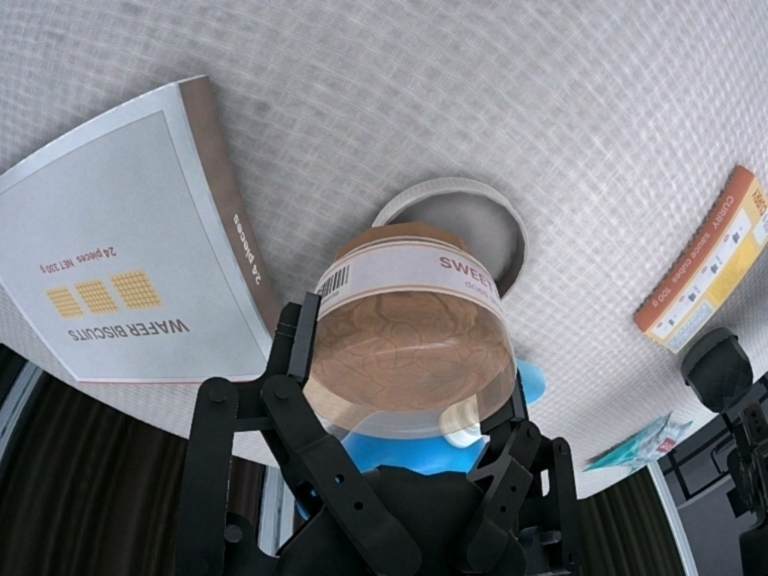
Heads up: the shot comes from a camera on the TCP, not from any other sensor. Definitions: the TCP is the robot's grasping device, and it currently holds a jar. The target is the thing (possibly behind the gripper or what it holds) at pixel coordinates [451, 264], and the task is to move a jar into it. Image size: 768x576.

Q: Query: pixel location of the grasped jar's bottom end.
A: (404, 287)
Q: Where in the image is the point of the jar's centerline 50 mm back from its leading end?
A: (409, 375)
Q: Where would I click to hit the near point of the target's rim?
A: (437, 194)
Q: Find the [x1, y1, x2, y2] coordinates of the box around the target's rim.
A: [373, 192, 524, 321]
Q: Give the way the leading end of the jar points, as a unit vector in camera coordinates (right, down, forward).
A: [0.01, -0.69, 0.72]
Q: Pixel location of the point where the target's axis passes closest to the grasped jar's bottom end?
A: (453, 271)
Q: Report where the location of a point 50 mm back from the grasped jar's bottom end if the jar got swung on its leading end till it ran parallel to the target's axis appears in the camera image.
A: (416, 368)
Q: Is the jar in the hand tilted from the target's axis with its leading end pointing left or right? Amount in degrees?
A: right, 4 degrees
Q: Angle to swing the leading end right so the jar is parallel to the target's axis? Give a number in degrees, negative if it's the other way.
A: -4
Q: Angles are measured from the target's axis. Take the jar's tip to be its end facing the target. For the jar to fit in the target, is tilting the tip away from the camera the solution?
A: Yes
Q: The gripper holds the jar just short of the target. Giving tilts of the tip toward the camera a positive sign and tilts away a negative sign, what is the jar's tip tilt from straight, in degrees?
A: +4°
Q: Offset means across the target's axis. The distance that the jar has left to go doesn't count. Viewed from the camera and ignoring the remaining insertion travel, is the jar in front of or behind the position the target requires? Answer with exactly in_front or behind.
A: behind
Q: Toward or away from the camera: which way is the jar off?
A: Away from the camera
